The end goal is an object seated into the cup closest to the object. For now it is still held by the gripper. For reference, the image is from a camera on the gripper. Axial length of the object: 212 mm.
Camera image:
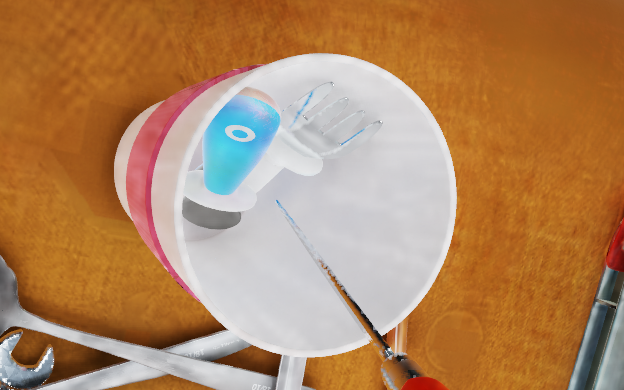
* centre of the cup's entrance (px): (323, 208)
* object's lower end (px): (279, 206)
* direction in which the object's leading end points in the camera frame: [-0.14, -0.25, 0.96]
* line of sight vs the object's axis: 16°
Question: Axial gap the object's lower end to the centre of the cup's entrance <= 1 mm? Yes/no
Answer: no
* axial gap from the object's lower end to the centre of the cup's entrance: 8 mm
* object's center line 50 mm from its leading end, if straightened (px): (355, 227)
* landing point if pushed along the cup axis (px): (270, 203)
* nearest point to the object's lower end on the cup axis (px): (333, 211)
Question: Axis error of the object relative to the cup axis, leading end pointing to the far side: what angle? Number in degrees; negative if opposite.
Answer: 8
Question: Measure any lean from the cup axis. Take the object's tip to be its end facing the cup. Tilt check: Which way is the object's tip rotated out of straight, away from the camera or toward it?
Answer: The tip is rotated 8° away from the camera.
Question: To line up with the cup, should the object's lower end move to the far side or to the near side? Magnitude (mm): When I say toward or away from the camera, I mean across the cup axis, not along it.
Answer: far side, 16 mm
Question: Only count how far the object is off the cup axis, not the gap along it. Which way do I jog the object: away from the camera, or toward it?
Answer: away
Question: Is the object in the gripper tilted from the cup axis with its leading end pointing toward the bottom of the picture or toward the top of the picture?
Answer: up
